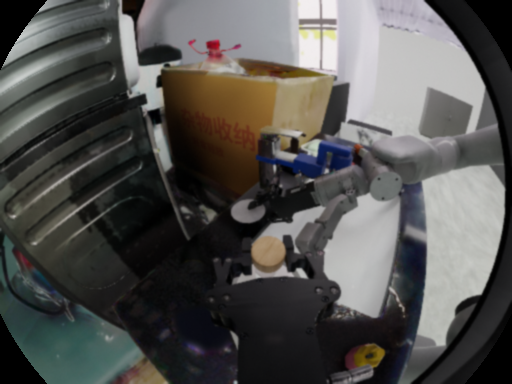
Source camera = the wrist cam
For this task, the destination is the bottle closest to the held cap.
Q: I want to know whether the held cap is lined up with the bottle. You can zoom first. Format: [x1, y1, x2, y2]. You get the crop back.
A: [220, 220, 320, 320]
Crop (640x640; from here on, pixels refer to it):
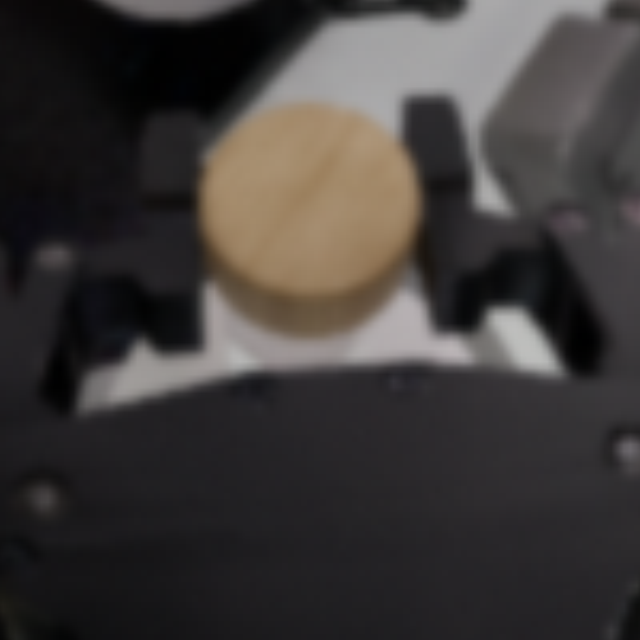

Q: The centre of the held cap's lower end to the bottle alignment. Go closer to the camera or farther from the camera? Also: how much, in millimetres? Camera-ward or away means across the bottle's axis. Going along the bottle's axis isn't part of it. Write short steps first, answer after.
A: Lower end at [308, 244], bottle at [297, 309]
Gap along the axis ≈ 24.8 mm
Pushed straight on, it lands at [308, 326]
Its miss has a component of 16.7 px closer to the camera
Scale that way ≈ 5.33 px/mm
Offset = 16.7 / 5.33 = 3.1 mm
Answer: Farther, 3.1 mm

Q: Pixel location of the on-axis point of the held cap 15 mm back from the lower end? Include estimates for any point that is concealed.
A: [309, 199]

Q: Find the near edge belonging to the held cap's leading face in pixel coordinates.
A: [309, 340]

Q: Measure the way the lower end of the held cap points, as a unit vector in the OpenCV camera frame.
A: [0.05, 0.69, 0.73]

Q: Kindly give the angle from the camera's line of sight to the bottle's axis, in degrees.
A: 30°

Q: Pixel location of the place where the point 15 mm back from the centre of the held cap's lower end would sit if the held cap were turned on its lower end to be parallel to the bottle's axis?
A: [308, 184]
